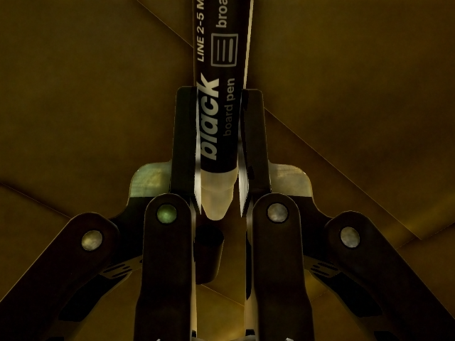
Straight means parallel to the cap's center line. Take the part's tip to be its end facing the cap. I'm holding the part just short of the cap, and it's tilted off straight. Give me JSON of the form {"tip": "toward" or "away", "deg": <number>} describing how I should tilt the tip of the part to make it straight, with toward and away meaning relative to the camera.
{"tip": "toward", "deg": 4}
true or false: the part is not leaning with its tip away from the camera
false
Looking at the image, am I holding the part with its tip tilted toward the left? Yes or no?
No
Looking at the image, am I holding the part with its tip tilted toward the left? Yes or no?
No
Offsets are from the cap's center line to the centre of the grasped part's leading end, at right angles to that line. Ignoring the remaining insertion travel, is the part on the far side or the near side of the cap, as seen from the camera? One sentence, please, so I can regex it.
It is on the near side.
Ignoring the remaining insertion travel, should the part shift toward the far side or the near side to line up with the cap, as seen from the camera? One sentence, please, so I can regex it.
It should shift toward the far side.
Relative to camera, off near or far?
Near
